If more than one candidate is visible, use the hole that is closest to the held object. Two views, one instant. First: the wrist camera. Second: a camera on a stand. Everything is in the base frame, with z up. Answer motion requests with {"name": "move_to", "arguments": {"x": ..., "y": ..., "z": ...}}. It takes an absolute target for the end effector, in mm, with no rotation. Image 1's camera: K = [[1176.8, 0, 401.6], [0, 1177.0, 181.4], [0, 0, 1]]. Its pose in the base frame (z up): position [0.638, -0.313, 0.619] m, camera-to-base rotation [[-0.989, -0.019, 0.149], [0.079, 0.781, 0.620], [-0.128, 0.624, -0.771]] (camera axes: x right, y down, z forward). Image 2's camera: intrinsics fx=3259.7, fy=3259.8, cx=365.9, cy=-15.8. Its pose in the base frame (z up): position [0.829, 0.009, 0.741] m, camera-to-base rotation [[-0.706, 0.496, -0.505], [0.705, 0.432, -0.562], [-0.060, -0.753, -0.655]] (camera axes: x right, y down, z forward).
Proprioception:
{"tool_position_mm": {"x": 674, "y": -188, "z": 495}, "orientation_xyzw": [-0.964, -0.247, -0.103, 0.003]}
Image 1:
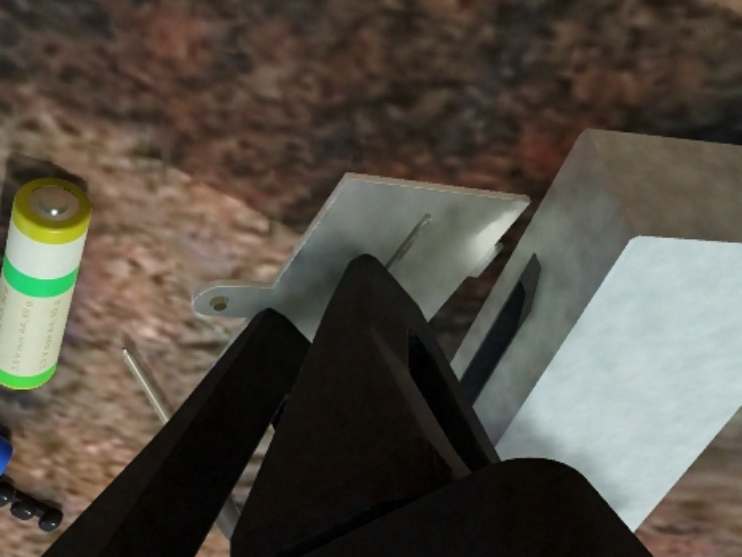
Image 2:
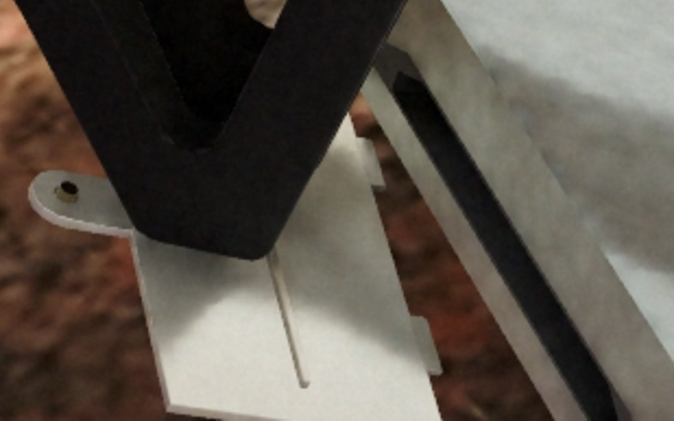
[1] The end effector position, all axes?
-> {"x": 674, "y": -188, "z": 495}
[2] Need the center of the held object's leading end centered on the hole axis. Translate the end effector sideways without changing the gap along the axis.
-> {"name": "move_to", "arguments": {"x": 675, "y": -176, "z": 505}}
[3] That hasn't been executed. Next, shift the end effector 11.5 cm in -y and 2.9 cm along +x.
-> {"name": "move_to", "arguments": {"x": 703, "y": -303, "z": 495}}
